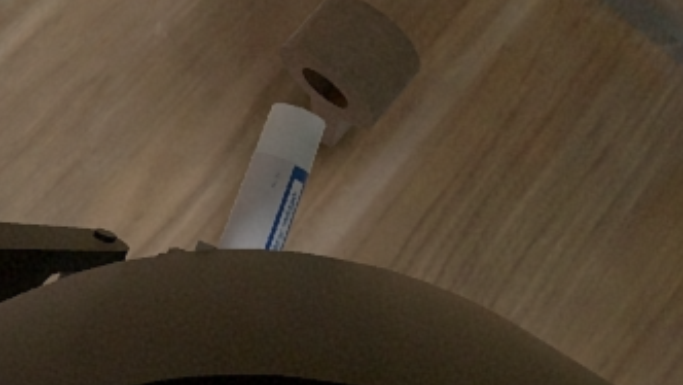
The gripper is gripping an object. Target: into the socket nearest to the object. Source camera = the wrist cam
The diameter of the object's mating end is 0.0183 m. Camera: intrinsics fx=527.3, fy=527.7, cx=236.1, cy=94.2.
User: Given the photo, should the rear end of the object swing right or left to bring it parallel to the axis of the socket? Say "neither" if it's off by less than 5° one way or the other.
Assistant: Left
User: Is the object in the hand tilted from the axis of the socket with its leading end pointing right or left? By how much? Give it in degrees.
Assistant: Left, 20.4°
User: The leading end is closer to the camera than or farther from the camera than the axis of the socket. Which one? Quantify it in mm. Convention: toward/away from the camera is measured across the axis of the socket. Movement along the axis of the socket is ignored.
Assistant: Can't tell exactly from this view: somewhere between 19 mm closer and 8 mm closer. A closer look or another angle would help.
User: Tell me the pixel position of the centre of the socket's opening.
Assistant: (324, 88)
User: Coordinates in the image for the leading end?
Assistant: (299, 115)
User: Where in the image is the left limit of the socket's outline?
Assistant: (302, 69)
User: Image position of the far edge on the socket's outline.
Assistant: (319, 94)
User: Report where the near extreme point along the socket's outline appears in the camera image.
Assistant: (330, 81)
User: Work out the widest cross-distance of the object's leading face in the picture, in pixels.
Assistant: 56 px
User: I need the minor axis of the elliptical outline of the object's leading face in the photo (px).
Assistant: 15 px
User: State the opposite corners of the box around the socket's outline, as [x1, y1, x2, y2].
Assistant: [301, 67, 348, 108]
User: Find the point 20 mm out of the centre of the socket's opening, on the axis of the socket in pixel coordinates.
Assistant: (287, 130)
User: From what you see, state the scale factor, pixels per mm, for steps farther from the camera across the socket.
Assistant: 0.8
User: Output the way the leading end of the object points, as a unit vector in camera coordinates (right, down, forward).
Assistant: [0.36, -0.90, 0.26]
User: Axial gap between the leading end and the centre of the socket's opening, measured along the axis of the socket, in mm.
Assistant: 16 mm
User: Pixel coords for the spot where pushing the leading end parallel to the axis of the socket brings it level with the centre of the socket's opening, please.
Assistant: (329, 80)
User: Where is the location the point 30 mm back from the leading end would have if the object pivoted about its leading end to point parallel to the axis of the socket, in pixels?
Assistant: (237, 185)
